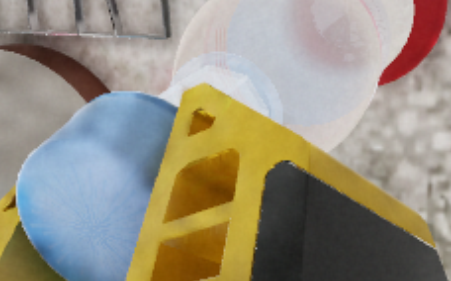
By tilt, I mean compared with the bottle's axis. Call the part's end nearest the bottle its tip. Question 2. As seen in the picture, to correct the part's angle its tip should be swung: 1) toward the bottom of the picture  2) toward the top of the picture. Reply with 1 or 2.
1
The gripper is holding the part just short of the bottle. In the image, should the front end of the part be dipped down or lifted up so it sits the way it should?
down
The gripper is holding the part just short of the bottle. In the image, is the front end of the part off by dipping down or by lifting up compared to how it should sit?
up
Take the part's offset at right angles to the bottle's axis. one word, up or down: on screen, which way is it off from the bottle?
up
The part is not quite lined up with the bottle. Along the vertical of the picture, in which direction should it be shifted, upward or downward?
Downward
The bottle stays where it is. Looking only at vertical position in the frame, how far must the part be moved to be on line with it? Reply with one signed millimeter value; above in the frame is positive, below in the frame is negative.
-5.2 mm
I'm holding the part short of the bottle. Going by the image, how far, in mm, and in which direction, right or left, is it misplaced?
4.9 mm, right
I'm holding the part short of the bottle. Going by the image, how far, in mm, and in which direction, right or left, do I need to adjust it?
4.9 mm, left
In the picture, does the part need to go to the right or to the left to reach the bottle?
It needs to go to the left.
